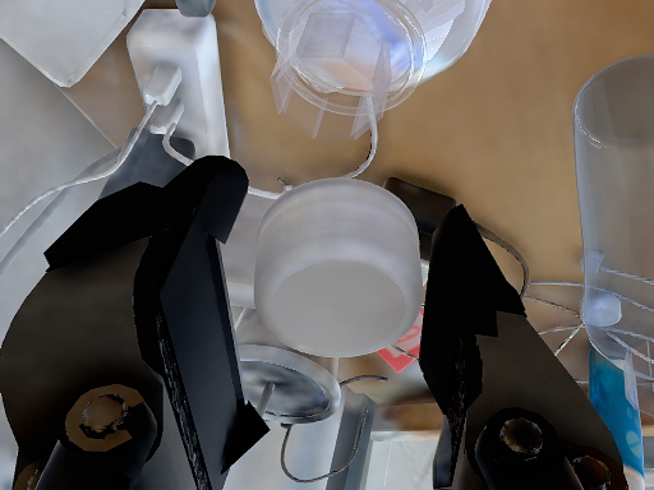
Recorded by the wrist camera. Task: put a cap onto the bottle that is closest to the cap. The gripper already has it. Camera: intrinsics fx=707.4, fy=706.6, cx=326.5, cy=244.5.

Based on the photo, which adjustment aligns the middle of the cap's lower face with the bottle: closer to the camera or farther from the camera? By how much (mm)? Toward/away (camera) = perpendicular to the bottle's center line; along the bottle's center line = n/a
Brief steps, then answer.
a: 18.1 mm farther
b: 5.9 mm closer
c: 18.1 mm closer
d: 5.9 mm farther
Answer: Leading end at [337, 239], bottle at [326, 98]
Gap along the axis ≈ 30.6 mm
Pushed straight on, it lands at [364, 131]
Its miss has a component of 21.5 px farther from the camera
Scale that way ≈ 3.63 px/mm
Offset = 21.5 / 3.63 = 5.9 mm
Final answer: b
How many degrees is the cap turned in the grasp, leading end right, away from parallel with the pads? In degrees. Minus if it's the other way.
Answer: 0
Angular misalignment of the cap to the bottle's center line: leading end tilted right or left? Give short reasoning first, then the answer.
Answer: Leading end at [337, 239]
10 mm back along its center line: [338, 278]
If it were straight, that would be at [327, 282]
The difference has a component of 9.1 px right
At about 5.63 px/mm, that's 9.1 / 5.63 = 1.6 mm
Its tail end leans asin(1.6 / 10) = 9° that way, so its leading end points left
Final answer: Left
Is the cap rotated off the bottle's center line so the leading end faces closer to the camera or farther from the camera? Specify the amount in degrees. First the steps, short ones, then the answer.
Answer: Leading end at [337, 239]
10 mm back along its center line: [338, 278]
If it were straight, that would be at [327, 282]
The difference has a component of 5.6 px closer to the camera
At about 3.29 px/mm, that's 5.6 / 3.29 = 1.7 mm
Its tail end leans asin(1.7 / 10) = 10° that way, so its leading end points farther from the camera
Final answer: 10° farther
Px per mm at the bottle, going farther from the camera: 3.7
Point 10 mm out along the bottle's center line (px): [316, 130]
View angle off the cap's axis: 43°
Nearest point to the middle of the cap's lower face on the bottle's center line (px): [292, 205]
